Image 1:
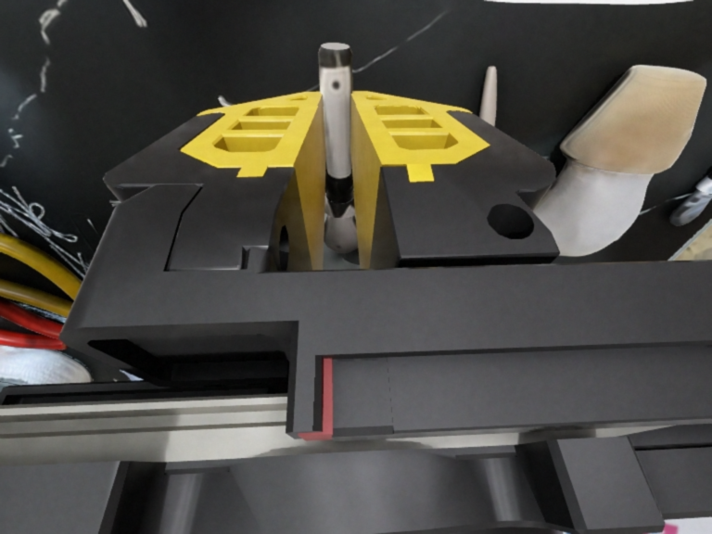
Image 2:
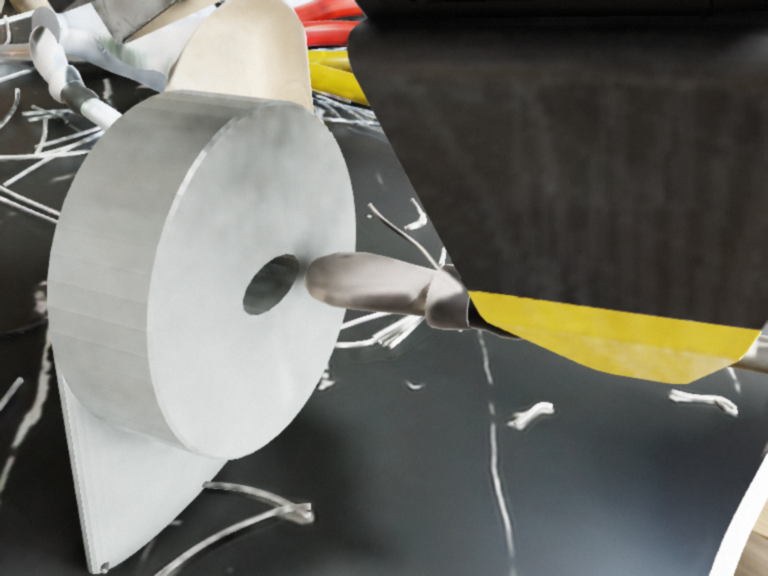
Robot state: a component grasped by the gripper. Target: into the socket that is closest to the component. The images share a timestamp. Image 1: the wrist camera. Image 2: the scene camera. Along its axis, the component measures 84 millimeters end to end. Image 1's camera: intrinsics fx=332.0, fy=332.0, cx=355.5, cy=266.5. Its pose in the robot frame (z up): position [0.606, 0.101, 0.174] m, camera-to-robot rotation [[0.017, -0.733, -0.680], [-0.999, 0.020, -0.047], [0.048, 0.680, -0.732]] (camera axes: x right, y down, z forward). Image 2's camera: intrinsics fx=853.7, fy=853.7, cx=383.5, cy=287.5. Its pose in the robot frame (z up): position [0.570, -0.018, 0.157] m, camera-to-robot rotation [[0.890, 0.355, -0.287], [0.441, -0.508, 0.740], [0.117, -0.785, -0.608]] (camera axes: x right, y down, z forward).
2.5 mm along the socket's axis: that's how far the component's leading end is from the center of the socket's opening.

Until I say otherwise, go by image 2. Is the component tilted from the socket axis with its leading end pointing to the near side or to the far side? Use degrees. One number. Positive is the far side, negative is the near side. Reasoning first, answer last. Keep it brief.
If it were straight, the component would be seen about 61° from end-on
It's seen about 61° from end-on
Its back end leans 61 - 61 = 0°
Final answer: 0
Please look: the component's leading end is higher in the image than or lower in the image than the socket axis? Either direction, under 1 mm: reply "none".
higher
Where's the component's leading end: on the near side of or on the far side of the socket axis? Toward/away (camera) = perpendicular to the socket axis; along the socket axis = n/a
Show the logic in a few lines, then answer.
Image 2: leading end at (309, 271), socket at (272, 284)
Image 1: leading end at (342, 250), socket at (362, 256)
Let g be the gap along the axis, d the offset away from image 2's camera, and s the offset downward in image 2
s ≈ -3.8 mm
In image 2 it looks 6.5 mm out along the axis: 0.85 g + 0.52 d + 0.01 s = 6.5
In image 1 it looks -9.3 mm across the axis (right is positive): -0.86 d + 0.5 s = -9.3
Solving: g = 2.4 mm, d = 8.6 mm
Final answer: far side
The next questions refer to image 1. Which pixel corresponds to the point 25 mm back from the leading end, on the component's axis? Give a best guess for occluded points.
(341, 212)
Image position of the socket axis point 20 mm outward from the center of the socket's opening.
(364, 227)
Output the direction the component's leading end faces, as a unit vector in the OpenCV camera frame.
[-0.02, 0.56, 0.83]
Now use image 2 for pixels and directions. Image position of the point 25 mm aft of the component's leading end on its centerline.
(428, 293)
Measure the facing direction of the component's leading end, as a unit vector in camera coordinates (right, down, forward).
[-0.90, -0.17, 0.41]
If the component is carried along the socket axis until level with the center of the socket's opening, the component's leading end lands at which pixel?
(298, 269)
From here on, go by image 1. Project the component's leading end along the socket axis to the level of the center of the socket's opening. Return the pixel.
(342, 253)
